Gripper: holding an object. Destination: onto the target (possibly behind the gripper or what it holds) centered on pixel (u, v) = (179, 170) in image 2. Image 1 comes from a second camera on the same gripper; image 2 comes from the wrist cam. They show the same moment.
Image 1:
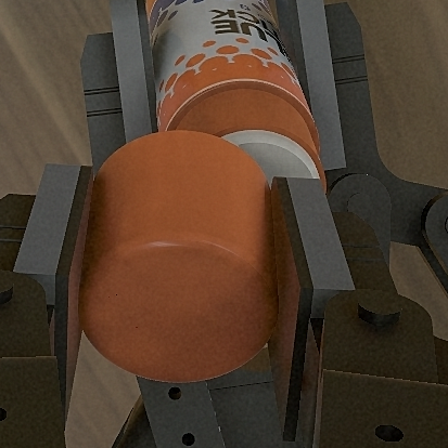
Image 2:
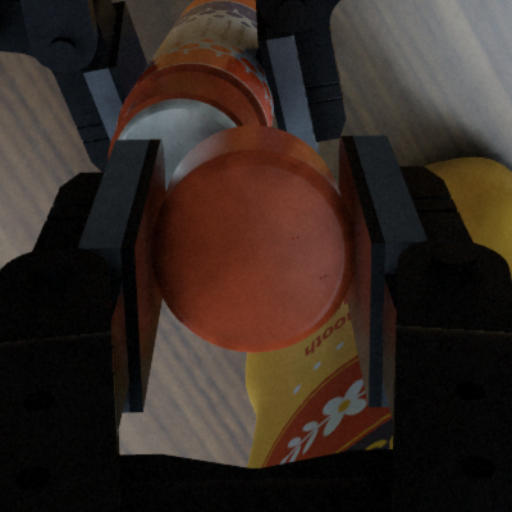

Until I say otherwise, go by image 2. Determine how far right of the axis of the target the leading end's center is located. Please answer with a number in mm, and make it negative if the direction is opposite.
13.0
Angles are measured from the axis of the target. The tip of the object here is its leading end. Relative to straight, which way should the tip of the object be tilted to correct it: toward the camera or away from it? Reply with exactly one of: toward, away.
toward
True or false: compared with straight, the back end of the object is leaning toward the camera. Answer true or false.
true
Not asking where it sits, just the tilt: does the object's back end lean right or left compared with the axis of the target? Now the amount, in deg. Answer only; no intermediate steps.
right, 2°
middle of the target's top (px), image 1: (253, 201)
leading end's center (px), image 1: (181, 204)
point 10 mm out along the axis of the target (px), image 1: (261, 232)
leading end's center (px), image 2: (252, 213)
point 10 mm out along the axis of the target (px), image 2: (170, 192)
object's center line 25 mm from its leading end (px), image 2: (254, 255)
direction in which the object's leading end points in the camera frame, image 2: [-0.02, -0.04, 1.00]
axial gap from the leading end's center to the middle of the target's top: 8.6 mm
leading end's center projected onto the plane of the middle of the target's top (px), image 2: (256, 193)
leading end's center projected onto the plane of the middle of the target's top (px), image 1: (177, 178)
